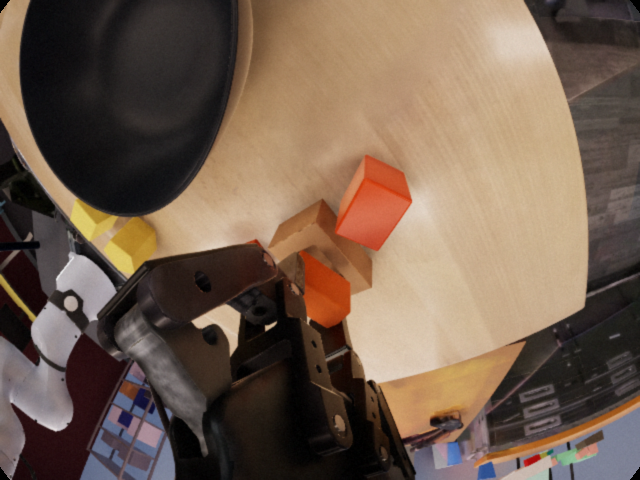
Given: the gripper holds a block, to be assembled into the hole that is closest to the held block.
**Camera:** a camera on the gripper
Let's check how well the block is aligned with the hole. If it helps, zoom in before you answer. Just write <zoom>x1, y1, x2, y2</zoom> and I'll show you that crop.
<zoom>260, 170, 420, 330</zoom>
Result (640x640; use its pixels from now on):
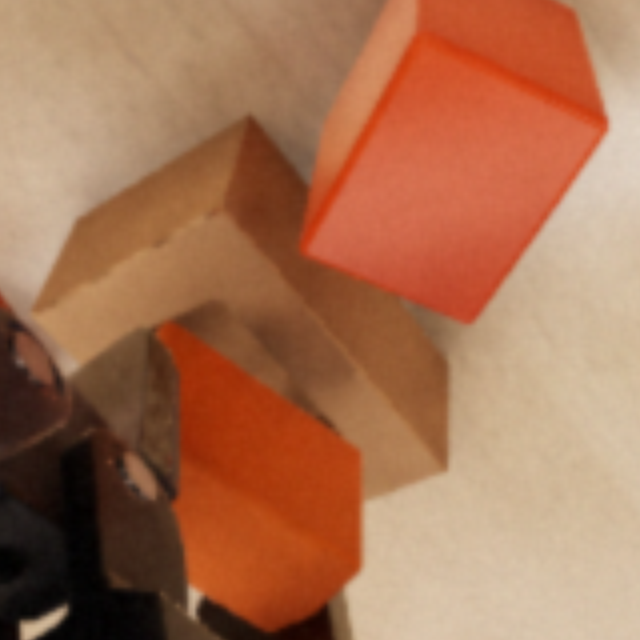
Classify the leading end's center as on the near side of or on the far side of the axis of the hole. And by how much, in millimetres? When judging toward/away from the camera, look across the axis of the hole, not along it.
8.5 mm to the near side
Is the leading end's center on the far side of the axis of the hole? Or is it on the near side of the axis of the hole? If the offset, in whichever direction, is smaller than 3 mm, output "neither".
near side
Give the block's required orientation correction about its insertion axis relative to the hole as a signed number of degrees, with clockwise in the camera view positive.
17°
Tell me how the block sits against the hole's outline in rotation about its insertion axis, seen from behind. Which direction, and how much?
Counterclockwise, 17 degrees
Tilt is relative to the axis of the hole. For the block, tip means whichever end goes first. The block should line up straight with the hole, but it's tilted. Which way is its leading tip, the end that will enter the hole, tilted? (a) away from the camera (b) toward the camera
a
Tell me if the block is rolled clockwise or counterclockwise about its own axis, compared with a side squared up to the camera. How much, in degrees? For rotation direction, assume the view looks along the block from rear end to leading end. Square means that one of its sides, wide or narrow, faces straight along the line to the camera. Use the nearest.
28 degrees clockwise
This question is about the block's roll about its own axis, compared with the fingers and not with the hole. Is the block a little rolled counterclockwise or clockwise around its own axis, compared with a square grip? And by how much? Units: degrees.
20 degrees counterclockwise
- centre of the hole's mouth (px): [237, 408]
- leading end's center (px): [232, 426]
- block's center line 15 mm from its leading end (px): [221, 485]
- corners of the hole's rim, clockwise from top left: [103, 352], [215, 294], [365, 461], [255, 504]
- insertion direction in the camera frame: [0.15, -0.60, 0.78]
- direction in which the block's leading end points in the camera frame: [0.10, -0.44, 0.89]
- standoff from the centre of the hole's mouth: 12.3 mm
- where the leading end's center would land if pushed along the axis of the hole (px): [244, 371]
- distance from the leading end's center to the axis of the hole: 8.5 mm
